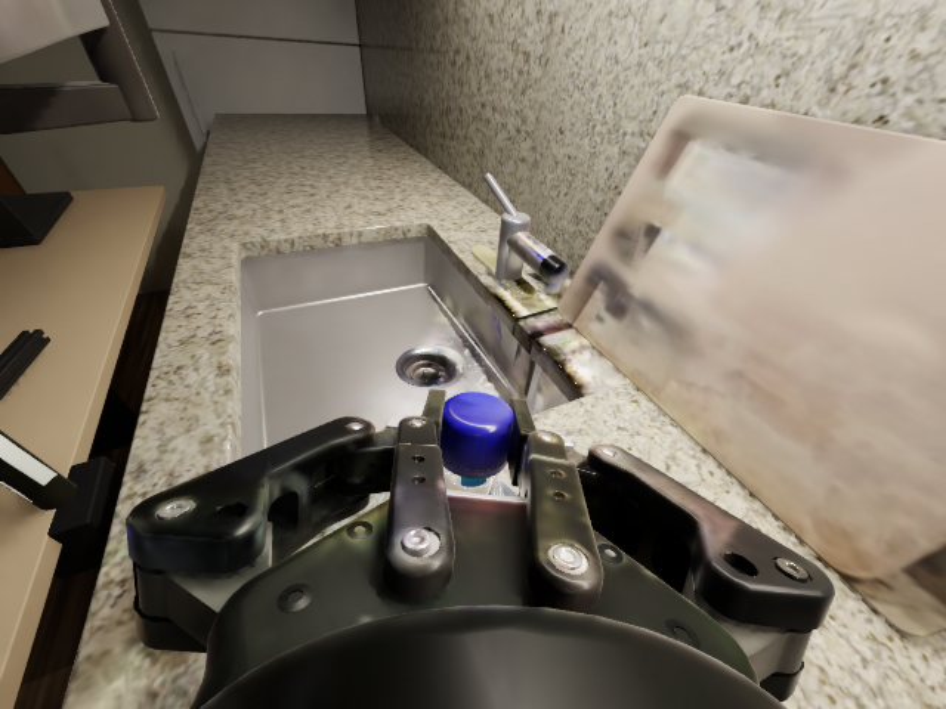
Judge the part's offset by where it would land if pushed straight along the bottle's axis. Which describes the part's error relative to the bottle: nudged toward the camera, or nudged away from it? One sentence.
It's nudged away from the camera.
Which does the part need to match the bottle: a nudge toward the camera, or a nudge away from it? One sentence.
It needs a nudge toward the camera.
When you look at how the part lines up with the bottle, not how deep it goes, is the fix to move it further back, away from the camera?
No
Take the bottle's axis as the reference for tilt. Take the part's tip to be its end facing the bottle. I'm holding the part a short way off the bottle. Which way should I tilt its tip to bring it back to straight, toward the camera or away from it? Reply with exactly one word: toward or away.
away
